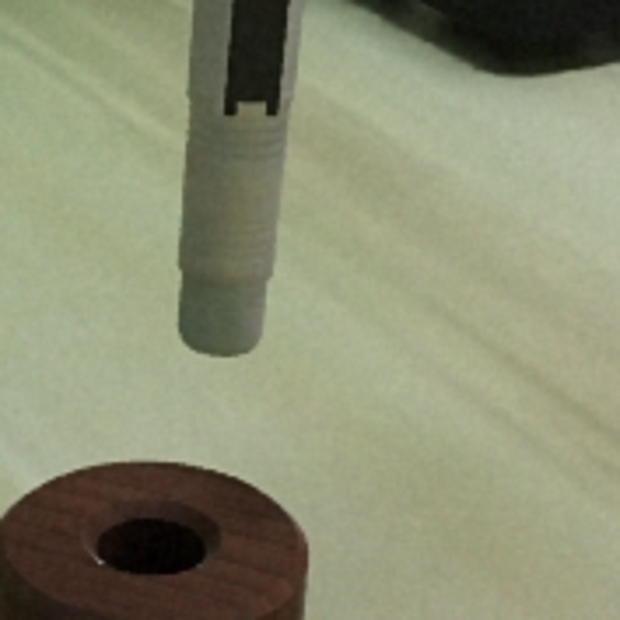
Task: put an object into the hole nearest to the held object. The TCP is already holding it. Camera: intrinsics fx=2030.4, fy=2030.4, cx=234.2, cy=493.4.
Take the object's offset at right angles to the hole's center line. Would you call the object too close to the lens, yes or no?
No
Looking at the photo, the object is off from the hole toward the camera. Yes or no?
No
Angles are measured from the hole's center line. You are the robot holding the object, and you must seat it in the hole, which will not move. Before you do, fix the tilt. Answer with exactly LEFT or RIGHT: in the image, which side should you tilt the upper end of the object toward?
LEFT
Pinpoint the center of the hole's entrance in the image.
(151, 536)
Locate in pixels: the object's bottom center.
(219, 342)
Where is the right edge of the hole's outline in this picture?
(214, 538)
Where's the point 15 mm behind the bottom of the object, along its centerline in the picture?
(235, 161)
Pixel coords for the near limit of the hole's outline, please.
(149, 571)
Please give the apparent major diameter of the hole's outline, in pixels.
125
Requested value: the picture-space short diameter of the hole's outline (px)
68
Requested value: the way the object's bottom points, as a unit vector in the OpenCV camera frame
[-0.08, 0.85, 0.53]
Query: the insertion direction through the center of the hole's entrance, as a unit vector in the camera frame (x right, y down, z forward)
[-0.05, 0.85, 0.52]
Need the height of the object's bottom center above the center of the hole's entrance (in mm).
17.4
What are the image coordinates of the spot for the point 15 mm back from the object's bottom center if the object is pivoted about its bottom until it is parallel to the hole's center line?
(228, 160)
